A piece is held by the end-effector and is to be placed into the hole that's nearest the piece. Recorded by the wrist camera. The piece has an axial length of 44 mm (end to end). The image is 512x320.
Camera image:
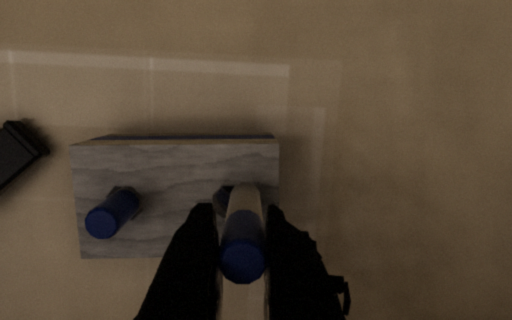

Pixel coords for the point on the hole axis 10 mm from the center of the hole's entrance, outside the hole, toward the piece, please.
(228, 213)
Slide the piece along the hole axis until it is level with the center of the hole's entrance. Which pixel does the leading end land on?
(245, 195)
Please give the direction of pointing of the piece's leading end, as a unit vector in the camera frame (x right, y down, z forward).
[-0.02, -0.16, 0.99]
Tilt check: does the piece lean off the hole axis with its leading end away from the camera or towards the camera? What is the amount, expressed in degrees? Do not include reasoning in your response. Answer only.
Away, 1°
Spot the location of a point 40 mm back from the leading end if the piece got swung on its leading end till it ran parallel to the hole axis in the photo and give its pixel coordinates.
(244, 258)
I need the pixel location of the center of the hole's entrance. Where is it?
(230, 201)
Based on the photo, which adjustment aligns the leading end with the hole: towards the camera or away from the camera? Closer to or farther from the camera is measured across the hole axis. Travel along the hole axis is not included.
Away
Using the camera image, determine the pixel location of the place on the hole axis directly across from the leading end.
(230, 202)
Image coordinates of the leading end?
(245, 195)
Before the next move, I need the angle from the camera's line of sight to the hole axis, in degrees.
18°
